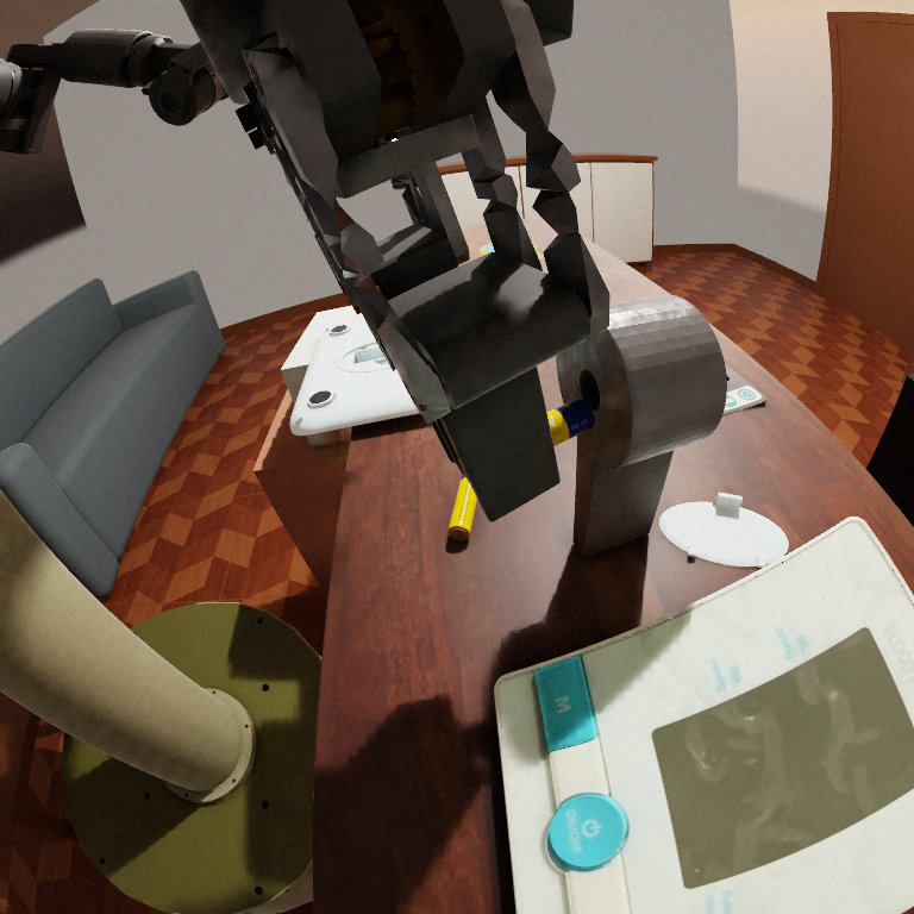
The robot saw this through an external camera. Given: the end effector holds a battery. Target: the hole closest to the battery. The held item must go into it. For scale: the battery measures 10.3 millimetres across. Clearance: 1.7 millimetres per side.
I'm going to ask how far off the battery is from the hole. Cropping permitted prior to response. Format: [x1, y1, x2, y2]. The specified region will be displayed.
[530, 350, 650, 470]
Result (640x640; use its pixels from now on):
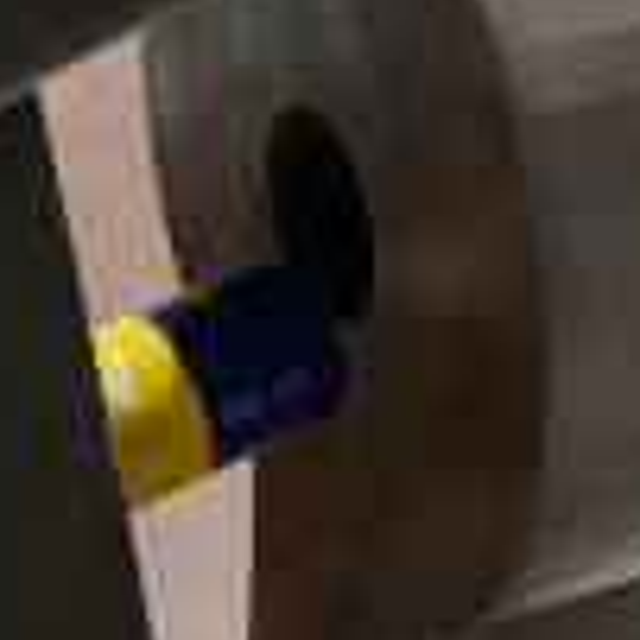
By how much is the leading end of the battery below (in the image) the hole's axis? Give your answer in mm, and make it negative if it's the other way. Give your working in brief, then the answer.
Leading end at [320, 324], hole at [318, 214]
Gap along the axis ≈ 2.9 mm
Pushed straight in, it lands at [362, 313]
Its miss has a component of 106.9 px toward the bottom of the picture
Scale that way ≈ 16.68 px/mm
Offset = 106.9 / 16.68 = 6.4 mm
Final answer: 6.4
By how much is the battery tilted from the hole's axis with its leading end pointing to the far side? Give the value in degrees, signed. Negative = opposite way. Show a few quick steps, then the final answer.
If it were straight, the battery would be seen about 66° from end-on
It's seen about 65° from end-on
Its back end leans 66 - 65 = 1° to the near side, so its leading end points to the far side
Final answer: 1
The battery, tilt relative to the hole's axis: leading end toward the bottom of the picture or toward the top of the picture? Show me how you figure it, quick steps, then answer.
Leading end at [320, 324]
10 mm back along its center line: [180, 391]
If it were straight, that would be at [169, 364]
The difference has a component of 29.2 px toward the bottom of the picture
At about 17.29 px/mm, that's 29.2 / 17.29 = 1.7 mm
Its back end leans asin(1.7 / 10) = 10° that way, so its leading end points toward the top of the picture
Final answer: up
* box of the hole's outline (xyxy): [267, 103, 373, 324]
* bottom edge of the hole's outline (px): [346, 325]
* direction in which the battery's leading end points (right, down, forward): [0.90, -0.42, 0.13]
